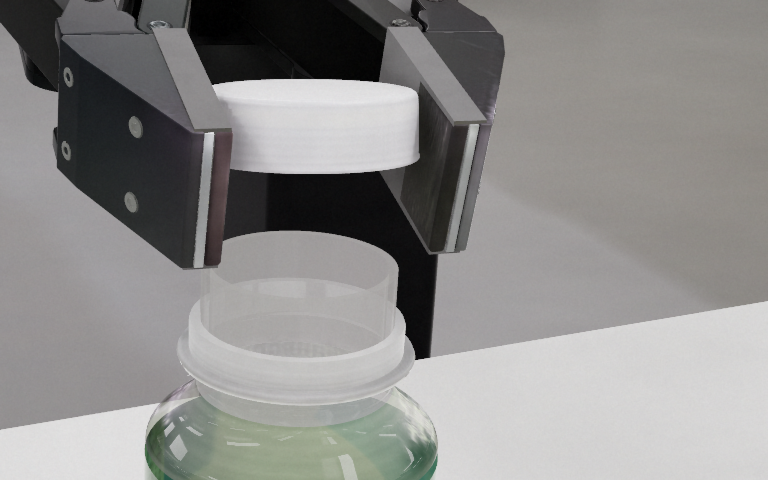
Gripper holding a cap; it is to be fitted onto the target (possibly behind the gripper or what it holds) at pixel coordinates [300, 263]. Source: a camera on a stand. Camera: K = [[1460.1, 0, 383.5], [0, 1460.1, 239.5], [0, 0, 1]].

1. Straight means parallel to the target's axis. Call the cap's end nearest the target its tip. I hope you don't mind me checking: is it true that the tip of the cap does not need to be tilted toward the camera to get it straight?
Yes

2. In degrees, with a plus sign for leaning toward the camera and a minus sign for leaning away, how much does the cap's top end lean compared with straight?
-8°

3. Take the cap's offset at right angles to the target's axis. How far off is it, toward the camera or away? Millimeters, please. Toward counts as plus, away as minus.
-7 mm

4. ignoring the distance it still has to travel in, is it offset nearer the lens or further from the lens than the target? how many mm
further from the lens, 7 mm

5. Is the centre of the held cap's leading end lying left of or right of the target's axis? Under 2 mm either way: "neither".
neither

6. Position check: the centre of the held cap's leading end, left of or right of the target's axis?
right

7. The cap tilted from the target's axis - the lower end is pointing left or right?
right

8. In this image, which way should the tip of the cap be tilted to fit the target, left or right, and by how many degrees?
Left, 2 degrees

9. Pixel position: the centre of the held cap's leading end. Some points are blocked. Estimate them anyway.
[308, 156]

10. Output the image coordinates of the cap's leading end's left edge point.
[197, 155]

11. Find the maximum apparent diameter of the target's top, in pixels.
198 px

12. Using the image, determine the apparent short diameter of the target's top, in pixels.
70 px

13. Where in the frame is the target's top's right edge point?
[399, 268]

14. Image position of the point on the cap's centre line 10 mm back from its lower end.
[308, 100]

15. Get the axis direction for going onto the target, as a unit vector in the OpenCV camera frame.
[-0.06, 0.94, 0.34]

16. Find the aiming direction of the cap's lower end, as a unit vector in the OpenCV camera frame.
[-0.01, 0.98, 0.20]

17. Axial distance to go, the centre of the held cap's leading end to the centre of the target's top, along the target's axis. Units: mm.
18 mm

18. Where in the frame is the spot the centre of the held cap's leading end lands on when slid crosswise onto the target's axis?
[304, 168]

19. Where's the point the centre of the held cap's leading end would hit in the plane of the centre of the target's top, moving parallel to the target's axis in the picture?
[304, 250]

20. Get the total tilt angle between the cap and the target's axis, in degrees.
8 deg
